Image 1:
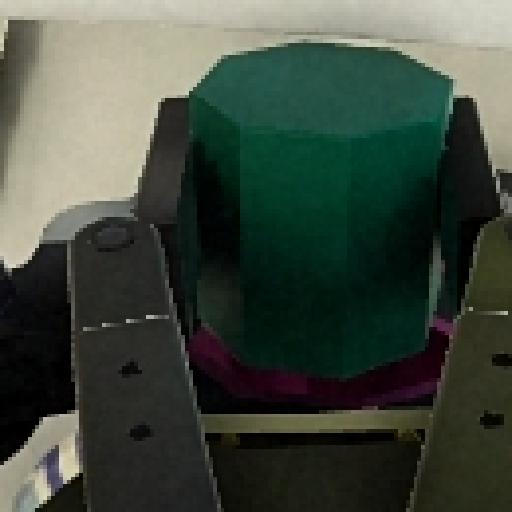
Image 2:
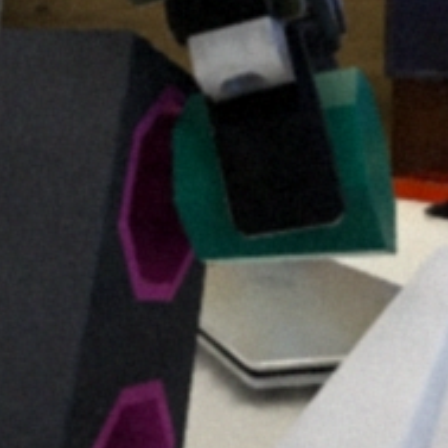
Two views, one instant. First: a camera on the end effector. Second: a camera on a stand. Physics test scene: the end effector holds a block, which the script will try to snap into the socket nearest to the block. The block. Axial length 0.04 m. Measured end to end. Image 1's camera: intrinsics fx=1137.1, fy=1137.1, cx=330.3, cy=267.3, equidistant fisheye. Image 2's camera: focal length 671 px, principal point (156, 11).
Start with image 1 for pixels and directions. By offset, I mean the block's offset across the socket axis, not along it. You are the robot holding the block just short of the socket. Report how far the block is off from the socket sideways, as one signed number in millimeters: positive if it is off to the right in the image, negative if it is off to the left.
-2.0 mm
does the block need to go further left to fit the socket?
no
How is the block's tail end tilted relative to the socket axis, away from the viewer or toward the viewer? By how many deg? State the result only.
12° toward
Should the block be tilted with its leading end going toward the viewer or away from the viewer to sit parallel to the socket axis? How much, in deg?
12° toward
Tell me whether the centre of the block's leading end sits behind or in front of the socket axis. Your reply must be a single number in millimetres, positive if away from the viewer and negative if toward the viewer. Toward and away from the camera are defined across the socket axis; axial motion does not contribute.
-3.9
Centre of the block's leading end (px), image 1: (319, 310)
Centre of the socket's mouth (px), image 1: (331, 344)
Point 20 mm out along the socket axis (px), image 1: (334, 232)
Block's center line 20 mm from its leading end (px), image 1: (322, 202)
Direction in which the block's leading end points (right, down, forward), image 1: [-0.02, 0.86, 0.51]
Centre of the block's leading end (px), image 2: (205, 178)
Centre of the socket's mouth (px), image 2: (171, 192)
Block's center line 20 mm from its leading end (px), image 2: (287, 169)
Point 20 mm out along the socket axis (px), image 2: (251, 202)
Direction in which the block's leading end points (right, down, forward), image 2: [-0.90, 0.20, 0.40]
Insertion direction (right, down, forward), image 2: [-0.90, 0.00, 0.43]
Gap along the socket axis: 7.8 mm
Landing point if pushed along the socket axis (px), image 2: (175, 175)
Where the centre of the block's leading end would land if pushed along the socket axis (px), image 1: (319, 353)
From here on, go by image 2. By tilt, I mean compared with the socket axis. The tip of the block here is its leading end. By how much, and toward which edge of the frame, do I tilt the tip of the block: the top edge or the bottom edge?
11° toward the top edge
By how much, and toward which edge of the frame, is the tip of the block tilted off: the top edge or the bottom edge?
11° toward the bottom edge
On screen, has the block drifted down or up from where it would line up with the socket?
Up
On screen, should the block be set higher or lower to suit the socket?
lower
